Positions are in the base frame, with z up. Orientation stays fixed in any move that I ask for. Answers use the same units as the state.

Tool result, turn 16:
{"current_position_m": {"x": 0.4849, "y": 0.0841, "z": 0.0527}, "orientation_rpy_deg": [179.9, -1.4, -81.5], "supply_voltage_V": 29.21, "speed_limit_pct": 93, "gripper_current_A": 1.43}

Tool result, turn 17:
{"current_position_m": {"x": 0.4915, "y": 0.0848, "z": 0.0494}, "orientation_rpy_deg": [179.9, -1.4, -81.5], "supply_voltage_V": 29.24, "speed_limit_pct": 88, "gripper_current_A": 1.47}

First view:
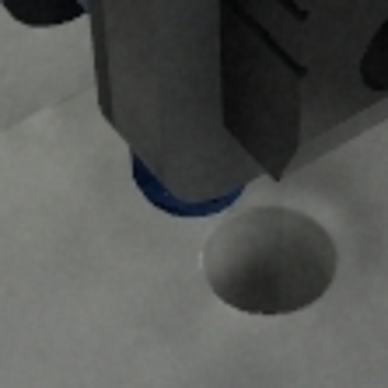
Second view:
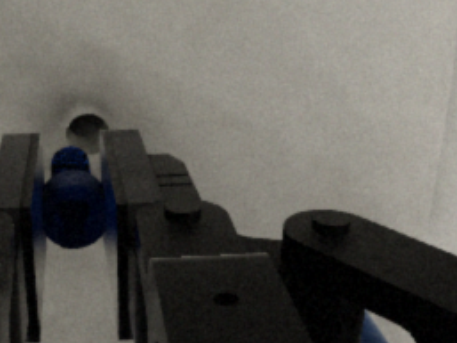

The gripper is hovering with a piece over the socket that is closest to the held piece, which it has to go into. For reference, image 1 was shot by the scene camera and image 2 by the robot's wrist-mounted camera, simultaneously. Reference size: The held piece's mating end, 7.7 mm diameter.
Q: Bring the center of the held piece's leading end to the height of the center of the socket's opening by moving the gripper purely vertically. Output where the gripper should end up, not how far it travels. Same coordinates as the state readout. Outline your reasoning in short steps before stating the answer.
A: Now at {"x": 0.4915, "y": 0.0848, "z": 0.0494}
Move by {"x": 0.0000, "y": 0.0000, "z": -0.0079}
x: 0.4915 + 0.0000 = 0.4915
y: 0.0848 + 0.0000 = 0.0848
z: 0.0494 - 0.0079 = 0.0415
=> {"x": 0.4915, "y": 0.0848, "z": 0.0415}
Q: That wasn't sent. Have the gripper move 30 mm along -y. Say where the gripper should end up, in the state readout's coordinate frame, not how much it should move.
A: {"x": 0.4915, "y": 0.0548, "z": 0.0494}
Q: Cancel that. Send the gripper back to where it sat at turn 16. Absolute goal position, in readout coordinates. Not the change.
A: {"x": 0.4849, "y": 0.0841, "z": 0.0527}
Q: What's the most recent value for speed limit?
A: 88%
